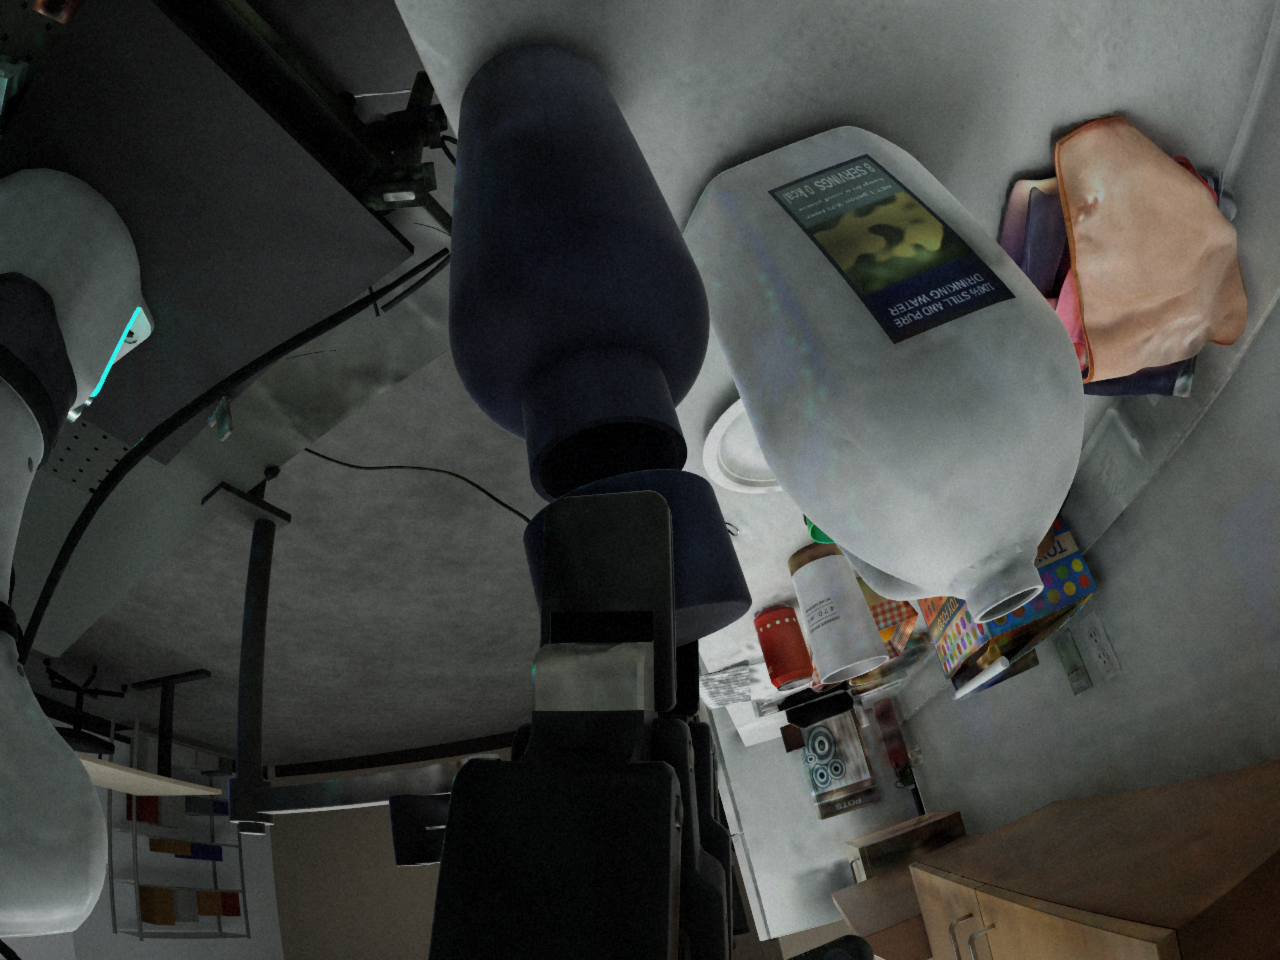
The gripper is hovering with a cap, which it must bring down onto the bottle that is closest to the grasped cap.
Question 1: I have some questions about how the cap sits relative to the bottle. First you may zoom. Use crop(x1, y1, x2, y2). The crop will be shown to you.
crop(460, 380, 740, 660)
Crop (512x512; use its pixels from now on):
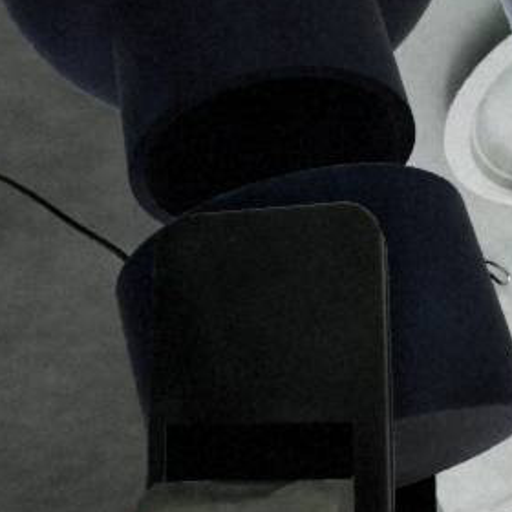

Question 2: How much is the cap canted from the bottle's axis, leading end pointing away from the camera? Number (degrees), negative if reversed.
-8

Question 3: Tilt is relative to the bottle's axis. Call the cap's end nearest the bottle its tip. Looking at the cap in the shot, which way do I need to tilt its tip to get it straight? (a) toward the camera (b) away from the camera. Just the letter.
b

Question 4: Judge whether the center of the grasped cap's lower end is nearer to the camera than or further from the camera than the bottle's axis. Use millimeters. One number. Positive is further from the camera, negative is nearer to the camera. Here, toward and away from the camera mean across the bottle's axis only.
-0.4
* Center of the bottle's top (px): (274, 161)
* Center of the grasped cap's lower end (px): (290, 250)
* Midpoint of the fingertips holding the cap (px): (312, 273)
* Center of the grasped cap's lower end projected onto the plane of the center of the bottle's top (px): (270, 160)
